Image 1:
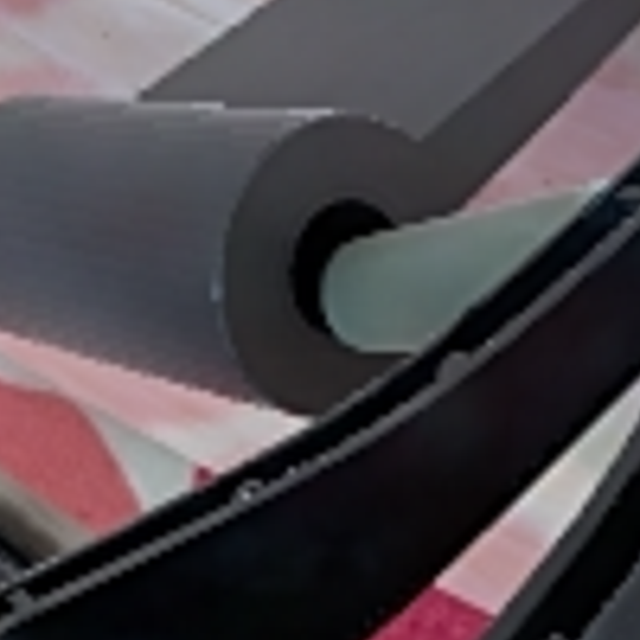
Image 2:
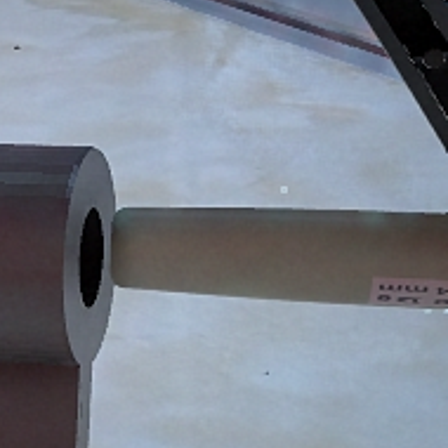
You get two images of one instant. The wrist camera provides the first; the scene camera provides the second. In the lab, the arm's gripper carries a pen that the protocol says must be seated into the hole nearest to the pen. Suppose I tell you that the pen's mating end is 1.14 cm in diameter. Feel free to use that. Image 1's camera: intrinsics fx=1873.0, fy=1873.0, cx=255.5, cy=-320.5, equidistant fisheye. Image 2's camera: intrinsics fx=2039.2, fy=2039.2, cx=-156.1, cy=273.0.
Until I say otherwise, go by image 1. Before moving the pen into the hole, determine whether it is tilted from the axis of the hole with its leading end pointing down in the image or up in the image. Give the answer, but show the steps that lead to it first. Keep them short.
Leading end at (362, 295)
10 mm back along its center line: (429, 287)
If it were straight, that would be at (442, 309)
The difference has a component of 19.7 px up in the image
At about 12.27 px/mm, that's 19.7 / 12.27 = 1.6 mm
Its rear end leans asin(1.6 / 10) = 9° that way, so its leading end points down in the image
Answer: Down

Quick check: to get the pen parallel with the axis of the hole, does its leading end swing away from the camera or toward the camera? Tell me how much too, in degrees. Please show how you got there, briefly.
If it were straight, the pen would be seen about 40° from end-on
It's seen about 32° from end-on
Its rear end leans 40 - 32 = 8° toward the camera, so its leading end points away from the camera
Answer: Toward, 8°

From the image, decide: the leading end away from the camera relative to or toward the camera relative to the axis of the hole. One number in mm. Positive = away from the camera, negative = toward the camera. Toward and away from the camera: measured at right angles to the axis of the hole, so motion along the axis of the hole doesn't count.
0.0

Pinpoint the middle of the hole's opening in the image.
(347, 269)

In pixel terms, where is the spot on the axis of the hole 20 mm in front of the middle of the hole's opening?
(509, 293)

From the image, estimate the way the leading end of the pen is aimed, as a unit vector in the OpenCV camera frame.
[-0.49, 0.34, 0.80]

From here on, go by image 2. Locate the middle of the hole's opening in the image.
(91, 257)

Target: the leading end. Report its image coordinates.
(110, 247)

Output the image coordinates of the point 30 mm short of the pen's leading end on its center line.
(365, 258)

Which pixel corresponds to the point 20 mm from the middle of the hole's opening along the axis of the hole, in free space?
(256, 266)

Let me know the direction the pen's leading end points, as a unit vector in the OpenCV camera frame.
[-0.99, -0.05, 0.14]

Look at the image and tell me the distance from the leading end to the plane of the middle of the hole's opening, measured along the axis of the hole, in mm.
2.7 mm

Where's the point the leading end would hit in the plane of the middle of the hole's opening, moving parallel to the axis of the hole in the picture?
(89, 246)

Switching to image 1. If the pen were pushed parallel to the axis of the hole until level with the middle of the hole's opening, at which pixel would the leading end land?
(343, 292)
